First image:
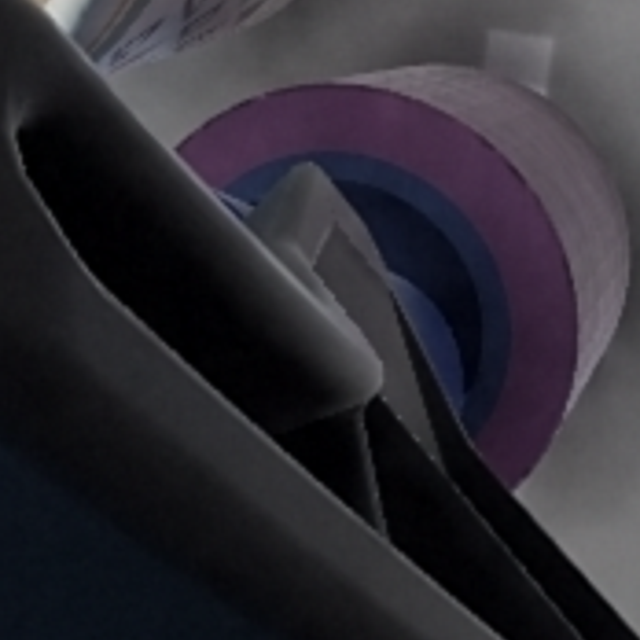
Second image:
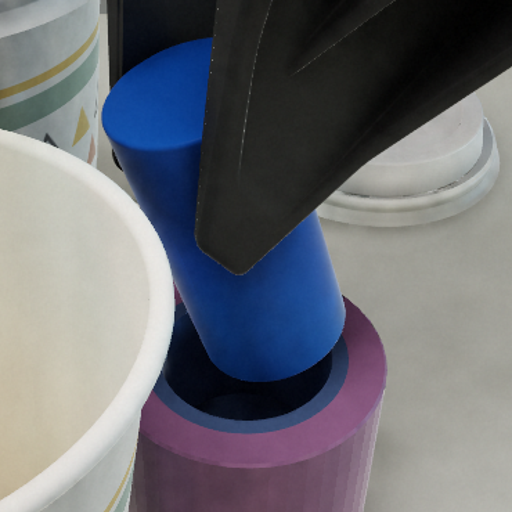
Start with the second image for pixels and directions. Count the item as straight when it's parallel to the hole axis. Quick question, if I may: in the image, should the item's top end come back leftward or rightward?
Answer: It should come back 16° rightward.
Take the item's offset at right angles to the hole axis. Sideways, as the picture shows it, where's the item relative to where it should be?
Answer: Too far right
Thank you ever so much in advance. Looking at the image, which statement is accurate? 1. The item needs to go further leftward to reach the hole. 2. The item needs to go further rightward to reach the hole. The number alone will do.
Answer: 1
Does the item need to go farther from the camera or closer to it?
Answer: Closer to the camera, by 3.2 mm.
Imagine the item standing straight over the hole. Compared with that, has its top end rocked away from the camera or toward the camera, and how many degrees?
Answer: Toward the camera, 5 degrees.
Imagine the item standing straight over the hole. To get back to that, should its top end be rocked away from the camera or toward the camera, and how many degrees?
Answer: Away from the camera, 5 degrees.
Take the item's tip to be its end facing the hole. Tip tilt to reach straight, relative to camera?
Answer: 5° toward the camera.
